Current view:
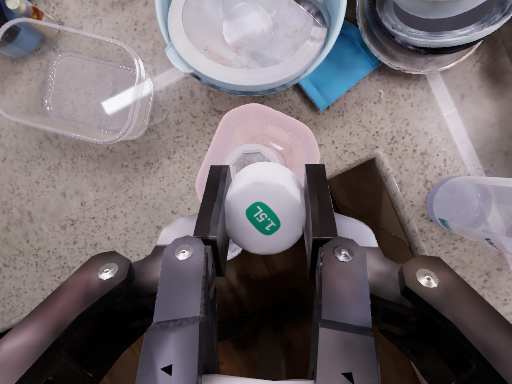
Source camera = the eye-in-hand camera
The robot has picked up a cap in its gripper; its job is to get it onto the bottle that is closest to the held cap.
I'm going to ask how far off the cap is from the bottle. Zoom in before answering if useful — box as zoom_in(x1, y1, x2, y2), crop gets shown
zoom_in(210, 150, 350, 290)
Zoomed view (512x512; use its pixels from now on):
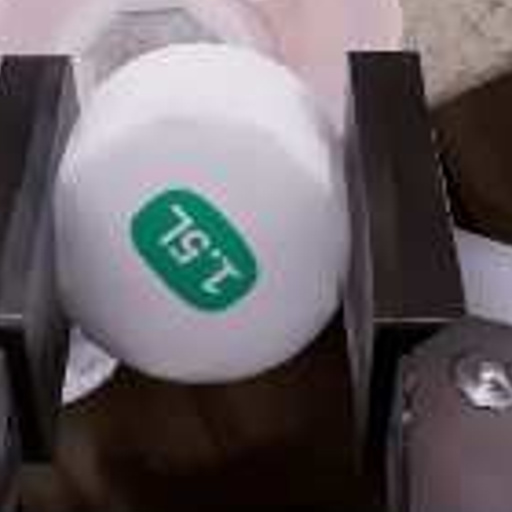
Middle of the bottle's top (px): [156, 85]
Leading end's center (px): [205, 176]
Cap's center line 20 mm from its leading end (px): [196, 248]
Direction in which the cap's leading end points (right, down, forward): [0.07, -0.32, 0.94]
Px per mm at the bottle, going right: 7.2
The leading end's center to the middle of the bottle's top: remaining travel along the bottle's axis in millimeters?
Can't tell exactly when looking along the axis: about 21 to 37 mm. A side view would settle it.
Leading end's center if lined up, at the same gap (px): [141, 93]
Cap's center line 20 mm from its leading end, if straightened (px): [202, 201]
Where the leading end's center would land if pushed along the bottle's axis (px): [208, 153]
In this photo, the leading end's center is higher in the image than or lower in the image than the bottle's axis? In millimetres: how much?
Lower, 9 mm
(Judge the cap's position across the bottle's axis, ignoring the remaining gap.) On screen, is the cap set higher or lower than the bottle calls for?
lower
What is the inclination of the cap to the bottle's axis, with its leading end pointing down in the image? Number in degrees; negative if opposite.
-13
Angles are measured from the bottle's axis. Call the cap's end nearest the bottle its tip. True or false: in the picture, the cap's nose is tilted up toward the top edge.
True
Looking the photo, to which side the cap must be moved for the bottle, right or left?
Left
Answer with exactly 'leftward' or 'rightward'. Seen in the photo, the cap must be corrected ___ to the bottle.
leftward
